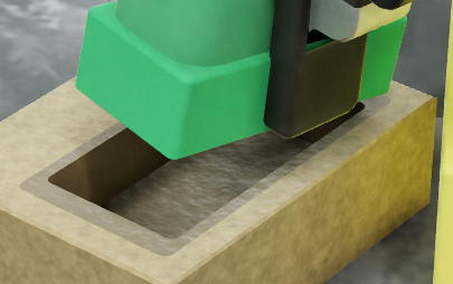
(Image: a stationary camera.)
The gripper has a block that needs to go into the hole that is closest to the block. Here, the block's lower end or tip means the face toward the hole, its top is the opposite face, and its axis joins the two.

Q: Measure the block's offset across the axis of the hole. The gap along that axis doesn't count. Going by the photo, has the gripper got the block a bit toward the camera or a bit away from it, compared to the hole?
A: A bit away from the camera, 4.2 mm.

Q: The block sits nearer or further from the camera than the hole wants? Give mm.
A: Further, 4.2 mm.

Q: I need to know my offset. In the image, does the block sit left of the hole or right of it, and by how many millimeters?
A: Right of it, 5.0 mm

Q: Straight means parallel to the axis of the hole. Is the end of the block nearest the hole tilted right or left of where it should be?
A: left

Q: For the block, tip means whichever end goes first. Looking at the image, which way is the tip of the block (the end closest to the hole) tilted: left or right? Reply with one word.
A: left

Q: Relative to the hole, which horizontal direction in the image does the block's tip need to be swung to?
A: Right

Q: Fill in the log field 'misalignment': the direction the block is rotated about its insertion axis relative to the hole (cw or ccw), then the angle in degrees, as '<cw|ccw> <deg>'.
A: cw 9

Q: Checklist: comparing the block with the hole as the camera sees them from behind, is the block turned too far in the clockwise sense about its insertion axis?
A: Yes
